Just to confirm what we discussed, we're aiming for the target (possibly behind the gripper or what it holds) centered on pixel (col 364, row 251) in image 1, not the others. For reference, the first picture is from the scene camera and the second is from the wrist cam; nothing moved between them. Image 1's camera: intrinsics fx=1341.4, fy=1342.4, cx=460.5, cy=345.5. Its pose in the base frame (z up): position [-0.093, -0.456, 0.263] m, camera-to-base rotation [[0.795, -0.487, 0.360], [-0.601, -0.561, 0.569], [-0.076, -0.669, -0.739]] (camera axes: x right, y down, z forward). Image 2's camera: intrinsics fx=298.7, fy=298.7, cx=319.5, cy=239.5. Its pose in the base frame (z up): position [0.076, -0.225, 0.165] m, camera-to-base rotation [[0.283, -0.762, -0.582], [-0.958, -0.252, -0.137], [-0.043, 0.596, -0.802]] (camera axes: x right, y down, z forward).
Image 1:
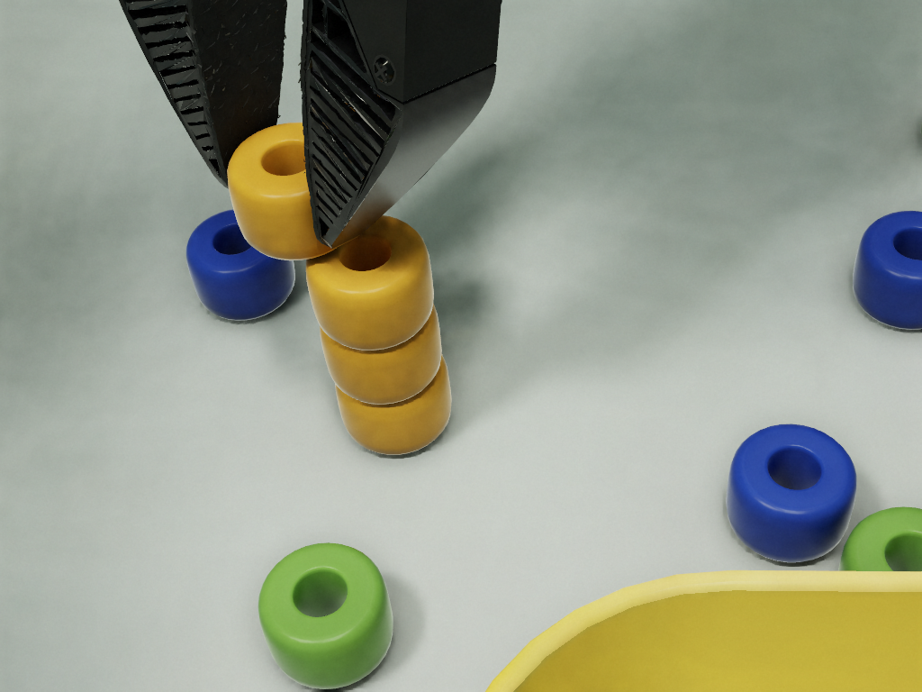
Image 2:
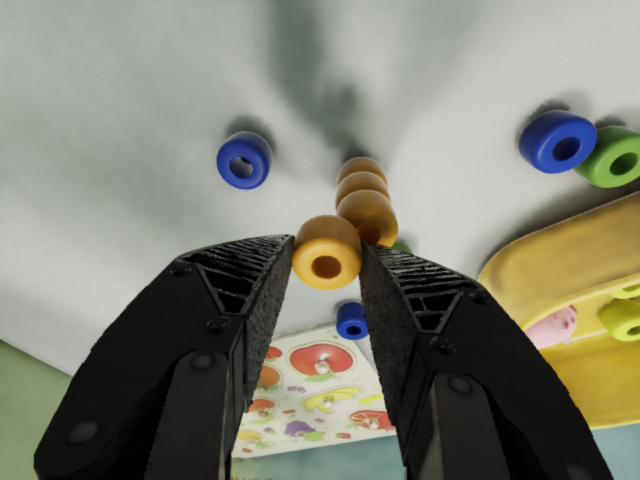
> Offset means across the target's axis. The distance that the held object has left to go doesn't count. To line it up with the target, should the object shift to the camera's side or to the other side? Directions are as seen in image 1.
the camera's side
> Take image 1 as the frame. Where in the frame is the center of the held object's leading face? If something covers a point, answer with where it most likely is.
(302, 223)
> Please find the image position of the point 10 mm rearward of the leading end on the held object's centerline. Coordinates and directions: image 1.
(294, 189)
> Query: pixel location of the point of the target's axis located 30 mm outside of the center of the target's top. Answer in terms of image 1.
(346, 145)
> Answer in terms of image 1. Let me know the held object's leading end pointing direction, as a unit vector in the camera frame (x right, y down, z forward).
[0.07, 0.68, 0.73]
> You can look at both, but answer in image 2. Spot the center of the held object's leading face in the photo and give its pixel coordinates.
(327, 238)
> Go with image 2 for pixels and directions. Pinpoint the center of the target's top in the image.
(367, 236)
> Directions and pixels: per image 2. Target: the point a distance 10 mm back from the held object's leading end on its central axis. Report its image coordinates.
(326, 253)
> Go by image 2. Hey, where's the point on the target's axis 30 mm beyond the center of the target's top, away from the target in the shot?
(374, 285)
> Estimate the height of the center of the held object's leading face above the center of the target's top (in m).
0.0011
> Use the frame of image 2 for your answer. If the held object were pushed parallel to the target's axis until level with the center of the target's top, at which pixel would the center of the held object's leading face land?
(327, 237)
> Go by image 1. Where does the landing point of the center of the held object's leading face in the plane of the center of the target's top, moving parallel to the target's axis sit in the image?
(302, 226)
